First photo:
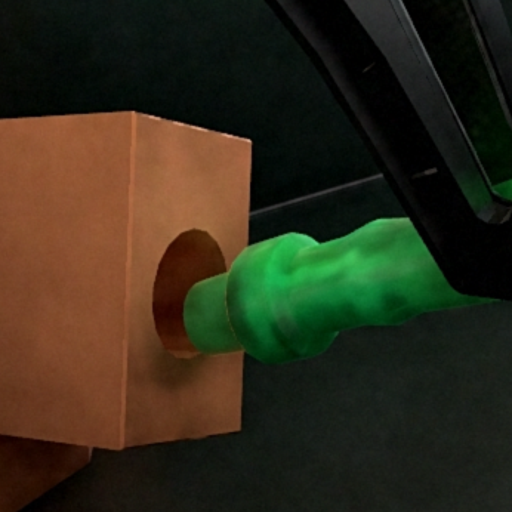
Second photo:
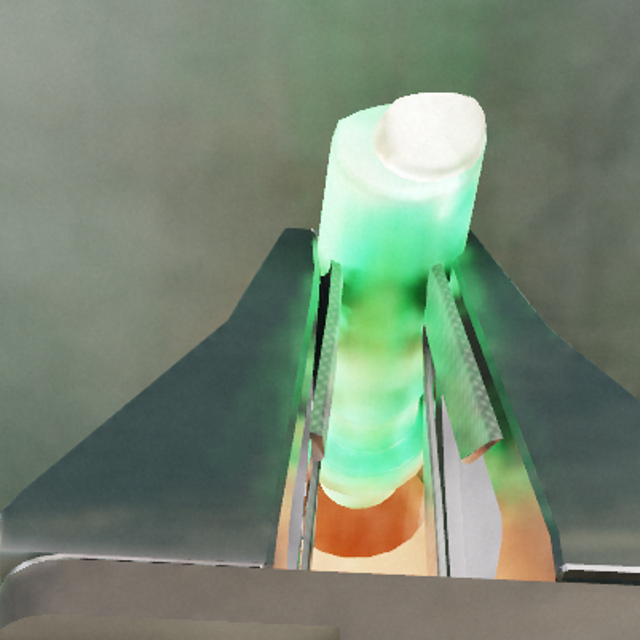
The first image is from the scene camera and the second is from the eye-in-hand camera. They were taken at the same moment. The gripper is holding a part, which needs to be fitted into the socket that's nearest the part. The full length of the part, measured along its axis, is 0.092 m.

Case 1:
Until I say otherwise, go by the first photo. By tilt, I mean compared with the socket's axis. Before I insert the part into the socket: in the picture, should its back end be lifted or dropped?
Dropped
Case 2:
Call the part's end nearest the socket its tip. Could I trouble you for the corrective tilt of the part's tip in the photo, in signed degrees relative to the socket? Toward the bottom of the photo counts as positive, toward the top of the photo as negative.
-14°
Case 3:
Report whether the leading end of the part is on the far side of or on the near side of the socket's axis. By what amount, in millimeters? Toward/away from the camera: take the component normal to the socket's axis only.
Far side, 2.2 mm
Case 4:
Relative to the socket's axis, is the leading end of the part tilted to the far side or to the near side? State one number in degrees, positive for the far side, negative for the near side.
9
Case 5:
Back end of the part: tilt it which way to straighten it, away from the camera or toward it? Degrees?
Away from the camera, 9°
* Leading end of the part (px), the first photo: (206, 318)
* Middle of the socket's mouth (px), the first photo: (191, 293)
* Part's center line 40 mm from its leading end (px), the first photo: (415, 261)
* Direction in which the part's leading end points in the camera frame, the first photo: [-0.76, 0.20, 0.62]
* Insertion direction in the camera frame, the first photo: [-0.86, -0.04, 0.52]
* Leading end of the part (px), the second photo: (360, 473)
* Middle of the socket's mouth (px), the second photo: (358, 503)
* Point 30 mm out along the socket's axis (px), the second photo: (372, 366)
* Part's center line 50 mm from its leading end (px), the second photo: (383, 318)
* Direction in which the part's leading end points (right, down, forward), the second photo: [-0.06, 0.49, 0.87]
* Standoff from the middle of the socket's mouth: 1.5 mm
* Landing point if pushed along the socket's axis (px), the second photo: (359, 479)
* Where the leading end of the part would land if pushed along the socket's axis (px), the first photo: (198, 318)
